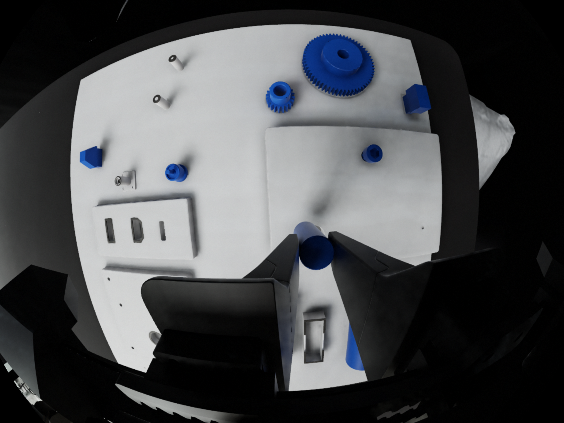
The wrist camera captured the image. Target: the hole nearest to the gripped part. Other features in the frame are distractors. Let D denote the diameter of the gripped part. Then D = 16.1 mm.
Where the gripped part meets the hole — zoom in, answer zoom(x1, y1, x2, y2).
zoom(250, 200, 350, 300)
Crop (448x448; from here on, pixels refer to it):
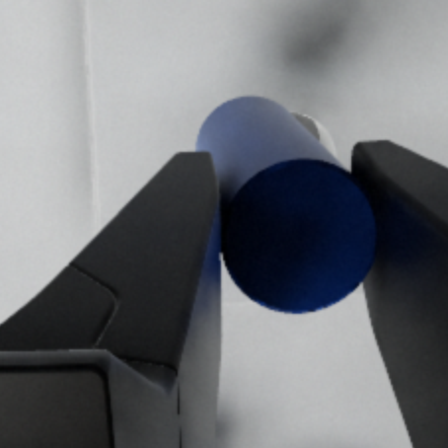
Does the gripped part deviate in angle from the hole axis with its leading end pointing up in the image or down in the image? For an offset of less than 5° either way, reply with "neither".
neither
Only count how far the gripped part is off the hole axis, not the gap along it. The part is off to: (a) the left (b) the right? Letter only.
a
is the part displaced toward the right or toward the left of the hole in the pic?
toward the left
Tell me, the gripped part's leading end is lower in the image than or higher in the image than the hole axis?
higher
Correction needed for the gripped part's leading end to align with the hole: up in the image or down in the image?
down
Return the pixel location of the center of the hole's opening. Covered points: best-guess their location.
(285, 163)
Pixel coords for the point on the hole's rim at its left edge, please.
(233, 163)
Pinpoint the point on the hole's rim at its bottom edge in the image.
(283, 212)
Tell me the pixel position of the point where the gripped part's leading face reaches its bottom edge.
(248, 202)
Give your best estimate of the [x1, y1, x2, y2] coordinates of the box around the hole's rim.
[234, 112, 334, 212]
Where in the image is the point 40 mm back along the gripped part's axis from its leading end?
(288, 215)
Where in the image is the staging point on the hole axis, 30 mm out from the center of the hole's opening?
(317, 212)
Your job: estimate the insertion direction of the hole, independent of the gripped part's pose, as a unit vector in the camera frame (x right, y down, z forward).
[0.00, -0.11, 0.99]
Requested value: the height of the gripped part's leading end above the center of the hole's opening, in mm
13.5 mm
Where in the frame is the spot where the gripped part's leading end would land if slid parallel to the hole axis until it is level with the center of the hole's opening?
(240, 131)
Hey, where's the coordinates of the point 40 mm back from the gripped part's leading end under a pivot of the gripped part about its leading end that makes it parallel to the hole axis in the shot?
(289, 225)
